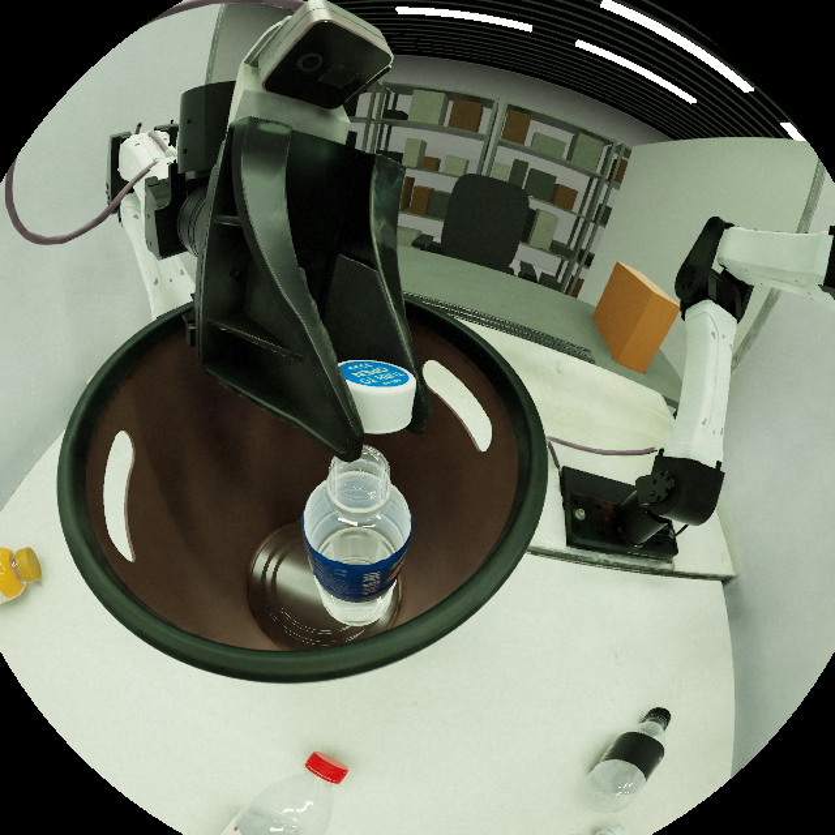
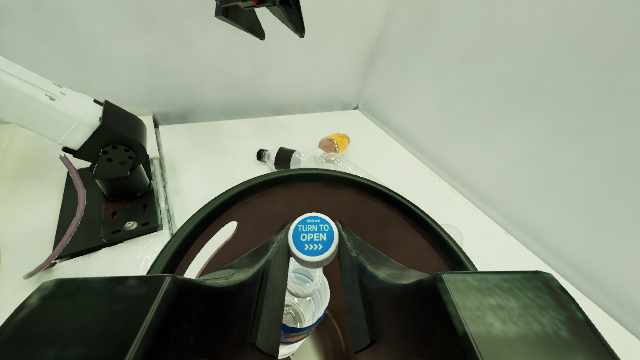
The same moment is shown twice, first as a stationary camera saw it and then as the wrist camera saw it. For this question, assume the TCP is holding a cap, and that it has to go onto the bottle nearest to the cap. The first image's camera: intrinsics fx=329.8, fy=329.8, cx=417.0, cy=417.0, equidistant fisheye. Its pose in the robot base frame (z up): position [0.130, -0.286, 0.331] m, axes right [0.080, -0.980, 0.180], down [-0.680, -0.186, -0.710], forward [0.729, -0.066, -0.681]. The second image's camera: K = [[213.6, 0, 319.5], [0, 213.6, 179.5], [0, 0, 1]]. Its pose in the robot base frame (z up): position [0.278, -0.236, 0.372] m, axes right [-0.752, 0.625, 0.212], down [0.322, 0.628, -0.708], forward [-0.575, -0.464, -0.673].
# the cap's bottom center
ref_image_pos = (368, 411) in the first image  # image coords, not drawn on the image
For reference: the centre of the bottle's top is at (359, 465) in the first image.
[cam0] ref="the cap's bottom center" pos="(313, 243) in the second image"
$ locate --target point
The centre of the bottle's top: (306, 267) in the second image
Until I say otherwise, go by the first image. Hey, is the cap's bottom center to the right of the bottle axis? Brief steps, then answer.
Bottom at (368, 411), bottle at (359, 465)
Gap along the axis ≈ 32.7 mm
Pushed straight on, it lands at (363, 466)
Its miss has a component of 3.4 px to the right
Scale that way ≈ 2.31 px/mm
Offset = 3.4 / 2.31 = 1.5 mm
So: Yes
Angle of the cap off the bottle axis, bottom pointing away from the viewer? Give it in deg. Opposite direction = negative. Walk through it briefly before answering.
Bottom at (368, 411)
10 mm back along its center line: (371, 386)
If it were straight, that would be at (370, 390)
The difference has a component of 5.4 px away from the viewer
At about 1.85 px/mm, that's 5.4 / 1.85 = 2.9 mm
Its back end leans asin(2.9 / 10) = 17° that way, so its bottom points toward the viewer
So: -17
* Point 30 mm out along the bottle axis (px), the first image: (364, 415)
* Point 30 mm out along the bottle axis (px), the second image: (314, 247)
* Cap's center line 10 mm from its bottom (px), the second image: (313, 237)
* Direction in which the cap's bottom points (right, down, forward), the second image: [0.00, 0.57, 0.82]
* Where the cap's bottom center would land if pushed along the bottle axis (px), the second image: (305, 265)
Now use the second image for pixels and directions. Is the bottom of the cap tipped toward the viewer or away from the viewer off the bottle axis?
Away
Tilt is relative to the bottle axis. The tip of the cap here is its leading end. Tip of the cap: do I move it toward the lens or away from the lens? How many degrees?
Toward the lens, 15°
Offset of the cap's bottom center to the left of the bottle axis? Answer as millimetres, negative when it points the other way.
1.1
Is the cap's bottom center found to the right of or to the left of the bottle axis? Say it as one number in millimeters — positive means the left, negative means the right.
1.1
